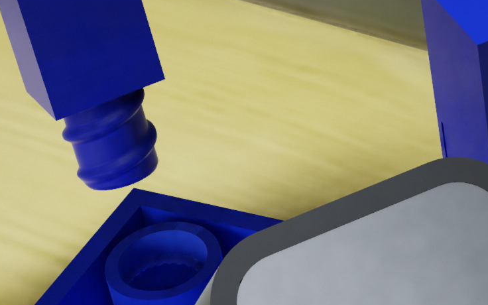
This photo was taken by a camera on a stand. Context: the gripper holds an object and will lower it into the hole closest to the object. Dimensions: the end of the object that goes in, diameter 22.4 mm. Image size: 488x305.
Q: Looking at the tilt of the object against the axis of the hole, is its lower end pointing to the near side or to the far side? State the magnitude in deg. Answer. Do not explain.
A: 15 degrees to the near side

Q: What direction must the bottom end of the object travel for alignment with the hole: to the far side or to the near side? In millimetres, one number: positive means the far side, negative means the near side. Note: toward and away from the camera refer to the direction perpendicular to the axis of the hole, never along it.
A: -2.2

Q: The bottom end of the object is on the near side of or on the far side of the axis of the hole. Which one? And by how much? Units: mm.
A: 2.2 mm to the far side

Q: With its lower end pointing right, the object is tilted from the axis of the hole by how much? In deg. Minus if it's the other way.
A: 2

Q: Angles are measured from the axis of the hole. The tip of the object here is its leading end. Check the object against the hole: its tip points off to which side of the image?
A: Right
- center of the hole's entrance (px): (162, 260)
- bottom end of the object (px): (121, 173)
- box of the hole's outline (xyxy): [117, 230, 207, 291]
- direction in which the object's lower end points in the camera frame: [0.26, 0.88, 0.39]
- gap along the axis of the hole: 29.7 mm
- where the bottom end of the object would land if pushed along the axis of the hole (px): (145, 259)
